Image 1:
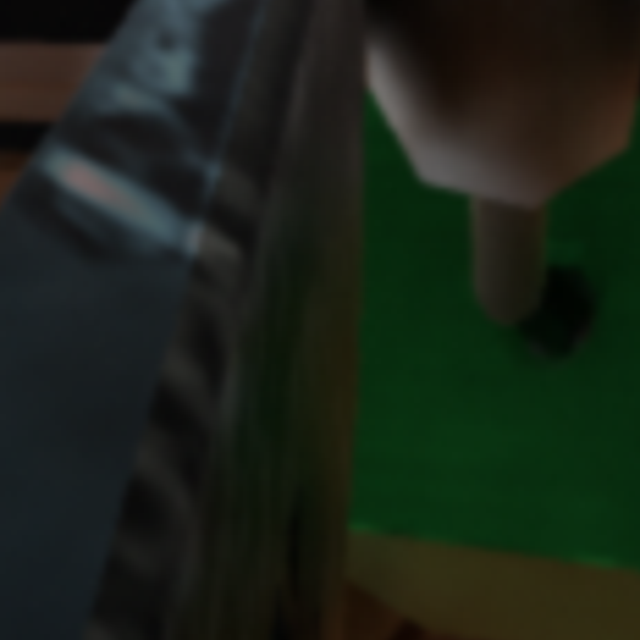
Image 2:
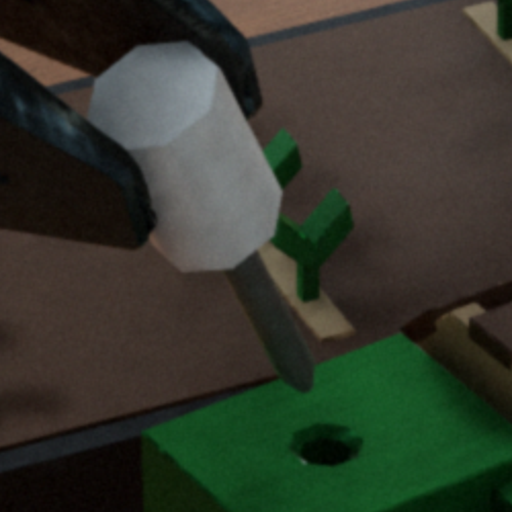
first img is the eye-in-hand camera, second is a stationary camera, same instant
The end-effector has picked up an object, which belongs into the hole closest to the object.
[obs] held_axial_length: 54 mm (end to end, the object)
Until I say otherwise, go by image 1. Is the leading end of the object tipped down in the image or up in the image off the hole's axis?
Down
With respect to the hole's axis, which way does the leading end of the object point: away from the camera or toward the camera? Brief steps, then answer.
Leading end at (509, 311)
30 mm back along its center line: (509, 84)
If it were straight, that would be at (279, 105)
The difference has a component of 139.4 px toward the camera
At about 14.67 px/mm, that's 139.4 / 14.67 = 9.5 mm
Its rear end leans asin(9.5 / 30) = 18° that way, so its leading end points away from the camera
Answer: Away
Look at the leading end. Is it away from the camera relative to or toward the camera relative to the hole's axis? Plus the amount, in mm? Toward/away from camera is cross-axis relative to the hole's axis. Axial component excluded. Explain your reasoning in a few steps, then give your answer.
Image 1: leading end at (509, 311), hole at (549, 304)
Image 2: leading end at (306, 387), hole at (325, 444)
Let g be the gap along the axis, d the offset away from image 1's camera, and s the offset downward in image 1
s ≈ 2.0 mm
In image 1 it looks 1.7 mm out along the axis: 0.53 g + 0.85 d - 0.01 s = 1.7
In image 2 it looks 6.4 mm out along the axis: 0.81 g + 0.04 d + 0.58 s = 6.4
Solving: g = 6.6 mm, d = -2.1 mm
Answer: Toward, 2.1 mm
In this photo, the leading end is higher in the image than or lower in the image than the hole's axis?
Lower
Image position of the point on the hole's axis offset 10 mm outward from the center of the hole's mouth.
(485, 244)
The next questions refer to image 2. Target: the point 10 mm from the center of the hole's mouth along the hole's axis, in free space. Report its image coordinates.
(325, 372)
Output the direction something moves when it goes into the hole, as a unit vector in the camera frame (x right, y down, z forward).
[0.04, 0.82, 0.58]
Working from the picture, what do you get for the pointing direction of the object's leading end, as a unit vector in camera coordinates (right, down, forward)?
[0.35, 0.56, 0.75]
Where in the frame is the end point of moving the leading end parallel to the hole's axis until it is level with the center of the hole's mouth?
(306, 435)
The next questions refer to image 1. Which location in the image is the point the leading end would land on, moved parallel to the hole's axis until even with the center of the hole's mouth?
(551, 349)
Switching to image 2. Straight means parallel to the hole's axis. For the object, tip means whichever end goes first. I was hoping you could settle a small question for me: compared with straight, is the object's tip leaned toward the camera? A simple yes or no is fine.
No
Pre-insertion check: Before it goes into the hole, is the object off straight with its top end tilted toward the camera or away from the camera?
Its top end is tilted 19° toward the camera.
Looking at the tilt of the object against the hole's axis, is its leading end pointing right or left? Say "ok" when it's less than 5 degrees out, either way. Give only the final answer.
Right
